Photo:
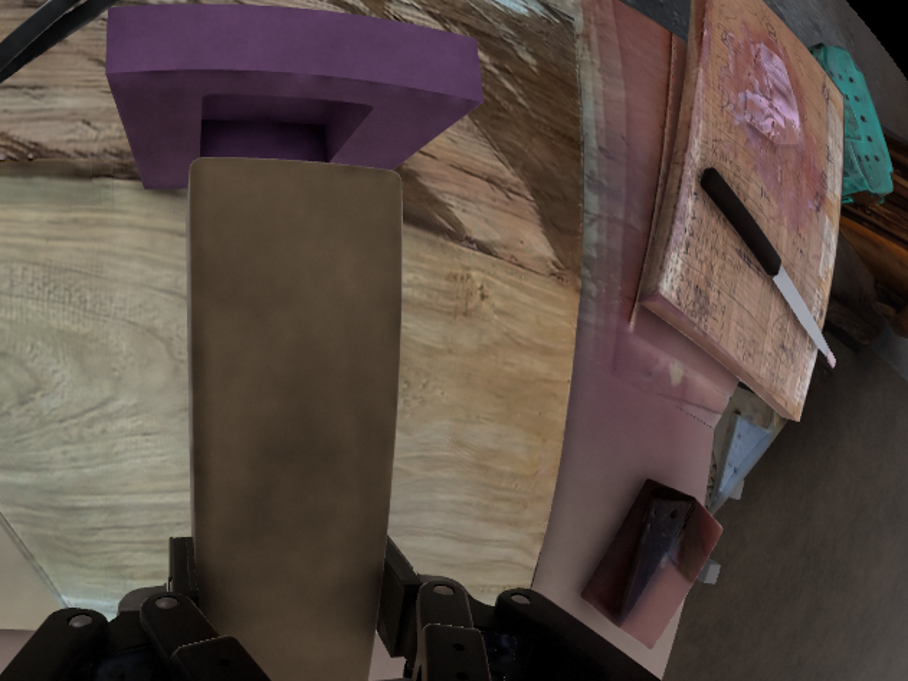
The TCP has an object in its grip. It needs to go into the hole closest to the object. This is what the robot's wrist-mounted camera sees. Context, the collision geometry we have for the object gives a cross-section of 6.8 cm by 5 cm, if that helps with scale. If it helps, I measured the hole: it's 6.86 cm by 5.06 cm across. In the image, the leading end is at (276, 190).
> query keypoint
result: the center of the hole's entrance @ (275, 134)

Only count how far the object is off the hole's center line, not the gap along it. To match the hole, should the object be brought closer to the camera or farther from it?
Farther
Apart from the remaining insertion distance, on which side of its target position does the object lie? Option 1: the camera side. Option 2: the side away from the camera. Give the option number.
1
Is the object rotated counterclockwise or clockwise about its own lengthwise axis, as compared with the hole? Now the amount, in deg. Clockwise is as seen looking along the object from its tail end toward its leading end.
1 degree clockwise
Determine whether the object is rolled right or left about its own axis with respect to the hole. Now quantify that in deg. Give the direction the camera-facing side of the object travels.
1 degree right
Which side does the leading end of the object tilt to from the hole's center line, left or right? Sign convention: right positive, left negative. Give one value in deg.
0
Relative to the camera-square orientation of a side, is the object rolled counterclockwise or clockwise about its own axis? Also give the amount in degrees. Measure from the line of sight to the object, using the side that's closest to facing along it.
9 degrees clockwise
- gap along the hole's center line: 30.6 mm
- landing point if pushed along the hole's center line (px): (274, 96)
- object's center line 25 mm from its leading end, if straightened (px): (277, 273)
